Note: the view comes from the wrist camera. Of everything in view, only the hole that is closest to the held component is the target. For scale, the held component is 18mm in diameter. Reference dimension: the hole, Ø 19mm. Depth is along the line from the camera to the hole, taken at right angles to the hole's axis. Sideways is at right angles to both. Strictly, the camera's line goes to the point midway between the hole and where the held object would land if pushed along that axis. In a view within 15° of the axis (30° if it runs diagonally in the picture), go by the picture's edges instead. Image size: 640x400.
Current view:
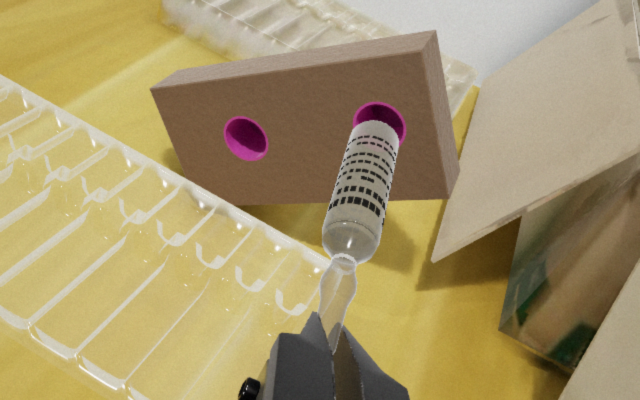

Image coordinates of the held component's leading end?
(374, 138)
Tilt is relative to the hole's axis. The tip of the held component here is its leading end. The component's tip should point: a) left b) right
b
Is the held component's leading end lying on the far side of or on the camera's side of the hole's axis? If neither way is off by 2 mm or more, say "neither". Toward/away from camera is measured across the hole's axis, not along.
camera's side
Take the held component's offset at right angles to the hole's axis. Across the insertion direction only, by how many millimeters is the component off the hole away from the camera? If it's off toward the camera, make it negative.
-2.7 mm
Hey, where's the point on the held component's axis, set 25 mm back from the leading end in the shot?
(363, 183)
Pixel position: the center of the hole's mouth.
(379, 127)
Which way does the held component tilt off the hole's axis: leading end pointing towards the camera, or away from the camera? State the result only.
towards
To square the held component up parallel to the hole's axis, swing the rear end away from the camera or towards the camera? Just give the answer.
towards
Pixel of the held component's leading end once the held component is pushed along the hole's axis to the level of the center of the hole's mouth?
(384, 123)
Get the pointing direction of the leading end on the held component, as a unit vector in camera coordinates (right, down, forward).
[0.21, -0.66, 0.72]
